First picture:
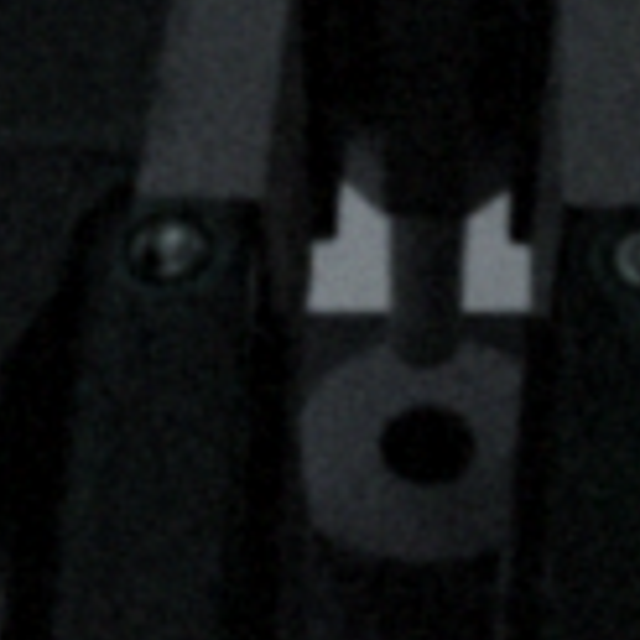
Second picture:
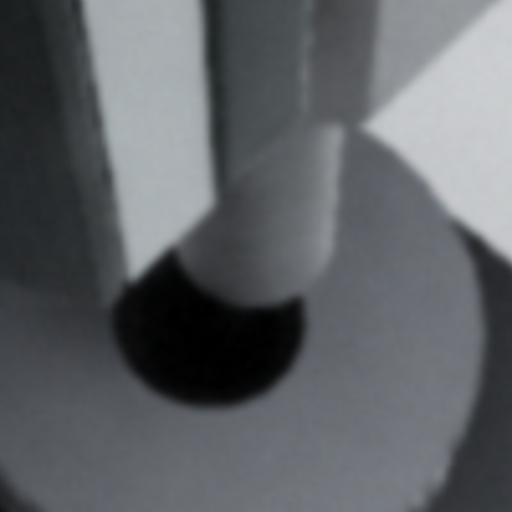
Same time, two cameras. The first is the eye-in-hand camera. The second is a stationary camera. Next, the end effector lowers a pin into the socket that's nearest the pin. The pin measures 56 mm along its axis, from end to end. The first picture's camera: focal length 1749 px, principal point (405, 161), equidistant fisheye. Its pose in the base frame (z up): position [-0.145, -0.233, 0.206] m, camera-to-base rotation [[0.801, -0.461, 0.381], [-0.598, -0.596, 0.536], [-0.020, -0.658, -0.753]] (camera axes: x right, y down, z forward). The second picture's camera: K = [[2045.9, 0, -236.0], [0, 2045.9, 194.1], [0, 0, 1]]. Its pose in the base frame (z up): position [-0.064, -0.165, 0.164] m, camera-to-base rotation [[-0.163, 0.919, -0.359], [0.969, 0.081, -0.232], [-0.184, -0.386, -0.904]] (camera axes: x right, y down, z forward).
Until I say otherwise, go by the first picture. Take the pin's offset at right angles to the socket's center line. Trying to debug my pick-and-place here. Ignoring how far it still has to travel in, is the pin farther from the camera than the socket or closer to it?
Farther
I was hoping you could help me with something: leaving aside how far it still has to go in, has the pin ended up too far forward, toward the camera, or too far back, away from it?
back
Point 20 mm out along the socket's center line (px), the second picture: (215, 137)
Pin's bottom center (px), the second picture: (253, 243)
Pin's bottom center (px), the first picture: (424, 344)
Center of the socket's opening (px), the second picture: (208, 318)
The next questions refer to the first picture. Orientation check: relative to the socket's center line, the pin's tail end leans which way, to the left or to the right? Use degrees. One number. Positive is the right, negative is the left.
+1
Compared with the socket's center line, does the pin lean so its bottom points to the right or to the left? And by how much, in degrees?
Left, 1 degree
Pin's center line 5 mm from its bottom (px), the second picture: (252, 194)
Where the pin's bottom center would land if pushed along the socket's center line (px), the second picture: (244, 345)
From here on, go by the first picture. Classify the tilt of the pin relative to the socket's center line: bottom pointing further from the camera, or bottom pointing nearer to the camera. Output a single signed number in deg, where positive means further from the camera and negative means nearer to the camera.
+2
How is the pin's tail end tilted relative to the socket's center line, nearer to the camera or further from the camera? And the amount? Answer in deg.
Nearer, 2 degrees
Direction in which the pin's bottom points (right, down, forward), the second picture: [0.22, 0.39, 0.90]
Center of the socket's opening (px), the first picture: (427, 445)
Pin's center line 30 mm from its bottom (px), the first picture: (429, 106)
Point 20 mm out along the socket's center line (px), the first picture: (425, 312)
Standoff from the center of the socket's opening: 12.6 mm
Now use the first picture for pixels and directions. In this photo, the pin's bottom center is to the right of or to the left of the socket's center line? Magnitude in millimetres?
Left, 0.1 mm
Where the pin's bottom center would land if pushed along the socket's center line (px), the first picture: (426, 425)
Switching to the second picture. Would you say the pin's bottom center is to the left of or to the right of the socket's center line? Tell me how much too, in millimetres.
Right, 1.7 mm
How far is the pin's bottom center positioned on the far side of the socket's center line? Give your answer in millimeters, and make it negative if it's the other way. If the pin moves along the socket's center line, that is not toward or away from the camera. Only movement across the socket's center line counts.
-1.2
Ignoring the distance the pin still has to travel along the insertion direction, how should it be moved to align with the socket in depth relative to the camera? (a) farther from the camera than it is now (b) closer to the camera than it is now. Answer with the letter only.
a
